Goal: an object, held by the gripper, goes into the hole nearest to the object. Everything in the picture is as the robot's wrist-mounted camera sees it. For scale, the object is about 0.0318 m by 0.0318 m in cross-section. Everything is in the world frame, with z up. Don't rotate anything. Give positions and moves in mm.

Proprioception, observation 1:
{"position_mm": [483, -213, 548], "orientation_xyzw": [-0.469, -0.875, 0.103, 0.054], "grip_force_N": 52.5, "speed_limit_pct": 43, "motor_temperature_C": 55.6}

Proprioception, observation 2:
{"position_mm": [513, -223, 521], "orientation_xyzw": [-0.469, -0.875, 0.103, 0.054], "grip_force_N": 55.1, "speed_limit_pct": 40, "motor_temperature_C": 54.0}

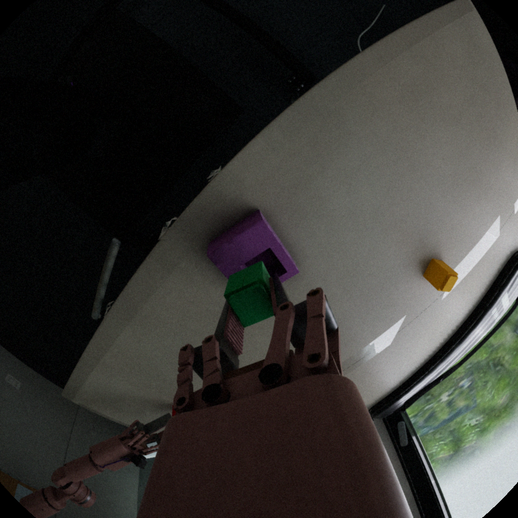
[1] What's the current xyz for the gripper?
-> [513, -223, 521]
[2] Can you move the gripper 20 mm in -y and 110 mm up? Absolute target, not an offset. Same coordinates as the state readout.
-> [513, -243, 631]
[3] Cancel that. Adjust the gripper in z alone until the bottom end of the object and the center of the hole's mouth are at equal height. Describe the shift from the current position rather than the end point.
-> [0, 0, -20]
